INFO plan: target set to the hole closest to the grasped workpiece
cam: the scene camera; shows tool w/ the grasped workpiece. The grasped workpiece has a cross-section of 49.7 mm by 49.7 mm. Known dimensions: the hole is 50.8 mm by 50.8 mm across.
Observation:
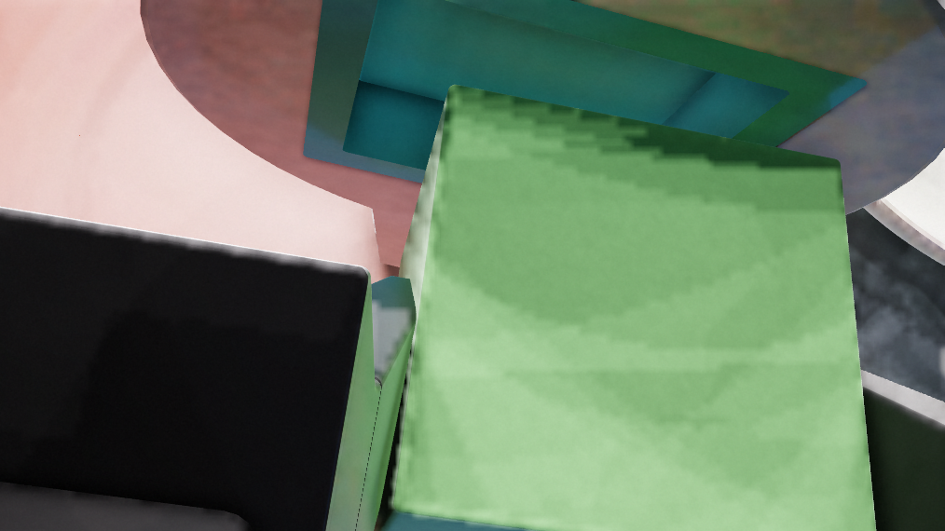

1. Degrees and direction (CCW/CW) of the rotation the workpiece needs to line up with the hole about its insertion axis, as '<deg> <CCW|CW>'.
3 CW

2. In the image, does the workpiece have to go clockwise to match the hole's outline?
Yes.

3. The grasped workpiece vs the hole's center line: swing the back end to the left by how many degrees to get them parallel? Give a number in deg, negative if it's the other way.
3

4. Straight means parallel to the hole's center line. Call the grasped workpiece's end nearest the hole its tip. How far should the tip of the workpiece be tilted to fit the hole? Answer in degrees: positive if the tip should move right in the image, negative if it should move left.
+3°

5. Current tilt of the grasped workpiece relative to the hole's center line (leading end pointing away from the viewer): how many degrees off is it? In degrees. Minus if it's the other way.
9

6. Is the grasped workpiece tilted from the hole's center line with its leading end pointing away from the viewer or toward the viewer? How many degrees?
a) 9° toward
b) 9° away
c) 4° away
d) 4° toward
b

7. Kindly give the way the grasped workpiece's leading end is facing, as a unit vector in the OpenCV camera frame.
[0.10, -0.90, 0.43]

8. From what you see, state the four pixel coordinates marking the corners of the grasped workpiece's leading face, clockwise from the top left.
(450, 80), (842, 157), (683, 306), (400, 258)

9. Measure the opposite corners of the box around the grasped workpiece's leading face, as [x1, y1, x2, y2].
[400, 80, 842, 306]

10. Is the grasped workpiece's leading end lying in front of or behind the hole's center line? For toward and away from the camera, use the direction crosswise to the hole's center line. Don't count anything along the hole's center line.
behind

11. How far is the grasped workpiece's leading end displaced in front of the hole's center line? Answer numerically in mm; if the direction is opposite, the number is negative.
-6.0

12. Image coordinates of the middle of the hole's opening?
(532, 126)

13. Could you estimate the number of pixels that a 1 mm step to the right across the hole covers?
7.0

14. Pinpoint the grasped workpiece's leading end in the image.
(589, 215)

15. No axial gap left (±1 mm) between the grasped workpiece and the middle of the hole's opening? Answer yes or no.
no

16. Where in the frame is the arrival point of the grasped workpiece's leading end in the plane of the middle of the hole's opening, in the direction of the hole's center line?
(596, 151)
